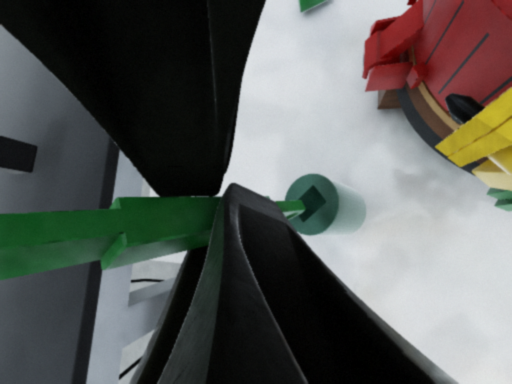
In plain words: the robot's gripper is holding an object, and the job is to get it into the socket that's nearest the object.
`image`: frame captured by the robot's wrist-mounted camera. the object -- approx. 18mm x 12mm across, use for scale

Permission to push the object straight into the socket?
Not yet. Tilt the object's back end 7 degrees toward the top of the picture and 9 degrees further from the camera, pivoting on its leading end. Twist it 13 degrees anticlockwise, as seen from its back end. Shift the object 5.9 mm toward the top of the picture and 1.4 mm further from the camera. Then slide it straight in.
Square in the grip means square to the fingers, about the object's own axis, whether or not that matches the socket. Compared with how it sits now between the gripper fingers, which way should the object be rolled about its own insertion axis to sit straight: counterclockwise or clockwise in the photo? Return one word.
counterclockwise
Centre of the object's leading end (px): (295, 211)
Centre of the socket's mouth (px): (308, 203)
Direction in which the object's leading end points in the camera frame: [0.63, 0.01, 0.78]
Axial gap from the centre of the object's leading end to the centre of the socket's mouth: 14.7 mm
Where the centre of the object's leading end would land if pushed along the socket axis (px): (308, 213)
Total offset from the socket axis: 6.1 mm
